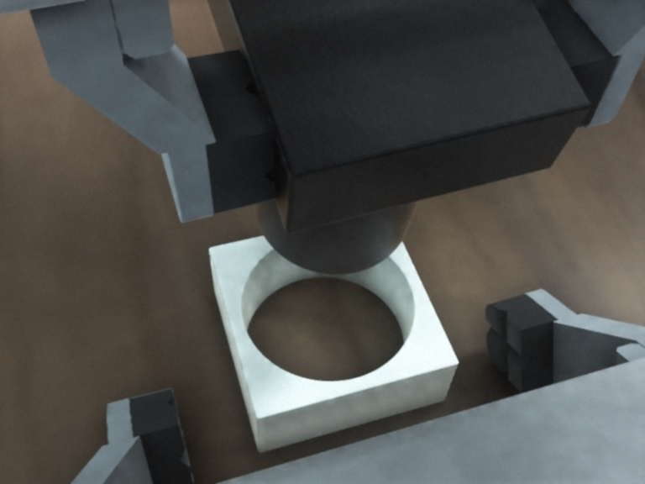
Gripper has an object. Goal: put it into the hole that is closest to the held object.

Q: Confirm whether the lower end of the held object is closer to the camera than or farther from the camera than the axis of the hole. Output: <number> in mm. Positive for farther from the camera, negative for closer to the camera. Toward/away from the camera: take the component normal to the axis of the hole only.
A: 14
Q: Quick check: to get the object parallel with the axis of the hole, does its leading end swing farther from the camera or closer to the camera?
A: closer
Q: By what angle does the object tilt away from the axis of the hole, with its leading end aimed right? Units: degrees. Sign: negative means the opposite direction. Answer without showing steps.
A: -4
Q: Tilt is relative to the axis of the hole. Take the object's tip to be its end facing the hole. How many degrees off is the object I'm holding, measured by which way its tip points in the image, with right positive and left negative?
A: -4°
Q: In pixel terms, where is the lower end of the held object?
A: [332, 203]
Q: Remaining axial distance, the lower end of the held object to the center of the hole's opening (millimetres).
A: 19 mm
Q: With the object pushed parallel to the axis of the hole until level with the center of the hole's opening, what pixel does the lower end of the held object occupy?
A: [329, 253]
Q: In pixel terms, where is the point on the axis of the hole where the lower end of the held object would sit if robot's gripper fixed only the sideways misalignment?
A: [331, 254]
